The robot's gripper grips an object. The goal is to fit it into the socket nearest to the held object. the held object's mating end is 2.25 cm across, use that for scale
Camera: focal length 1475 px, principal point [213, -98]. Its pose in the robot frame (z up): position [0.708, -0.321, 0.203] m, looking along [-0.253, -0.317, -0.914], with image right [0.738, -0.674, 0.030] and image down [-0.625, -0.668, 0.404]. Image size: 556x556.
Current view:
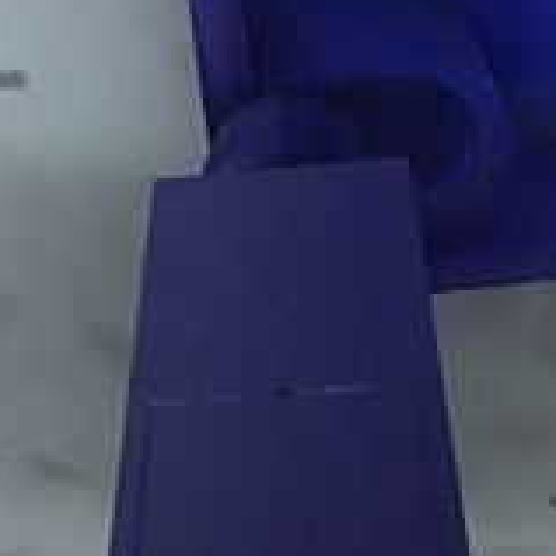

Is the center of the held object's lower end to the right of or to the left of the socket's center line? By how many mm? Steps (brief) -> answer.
Leading end at [290, 154], socket at [391, 152]
Gap along the axis ≈ 1.6 mm
Pushed straight in, it lands at [289, 147]
Its miss has a component of 99.1 px to the left
Scale that way ≈ 7.27 px/mm
Offset = 99.1 / 7.27 = 13.6 mm
So: 13.6 mm left

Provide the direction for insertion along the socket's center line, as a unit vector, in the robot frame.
[0.00, 0.00, -1.00]

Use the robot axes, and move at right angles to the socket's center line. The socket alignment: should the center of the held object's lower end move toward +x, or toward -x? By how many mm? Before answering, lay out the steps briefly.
Move to the right ≈ 13.6 mm, along [0.86, -0.52, 0.00]
Move away from the viewer ≈ 3.7 mm, along [-0.52, -0.86, 0.00]
x: 13.6 × 0.86 + 3.7 × -0.52 = 9.8 mm
So: 9.8 mm +x

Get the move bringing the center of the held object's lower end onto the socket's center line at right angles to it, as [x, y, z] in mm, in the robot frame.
[9.7, -10.2, 0.0]

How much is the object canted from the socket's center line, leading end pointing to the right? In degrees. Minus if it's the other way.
3

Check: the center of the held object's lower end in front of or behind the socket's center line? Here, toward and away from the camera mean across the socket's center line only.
in front

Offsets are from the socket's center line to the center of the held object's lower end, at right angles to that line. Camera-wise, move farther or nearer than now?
Farther

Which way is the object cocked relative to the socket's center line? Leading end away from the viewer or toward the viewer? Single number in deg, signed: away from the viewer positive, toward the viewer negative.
1
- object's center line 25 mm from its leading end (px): [293, 269]
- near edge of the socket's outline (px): [377, 74]
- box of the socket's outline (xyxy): [300, 72, 482, 227]
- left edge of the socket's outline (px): [301, 168]
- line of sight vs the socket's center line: 34°
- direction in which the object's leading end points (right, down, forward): [0.03, -0.40, 0.92]
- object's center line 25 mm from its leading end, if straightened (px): [306, 270]
